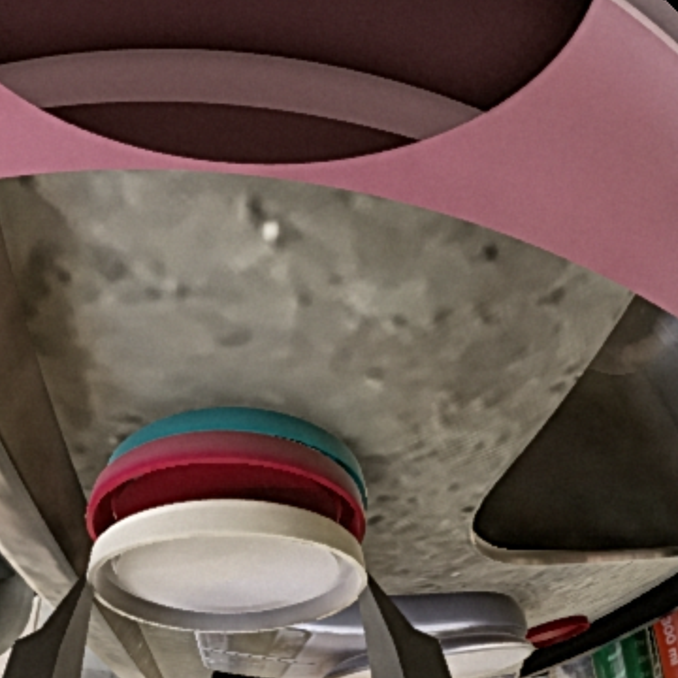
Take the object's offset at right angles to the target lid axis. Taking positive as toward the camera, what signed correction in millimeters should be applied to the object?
+8 mm
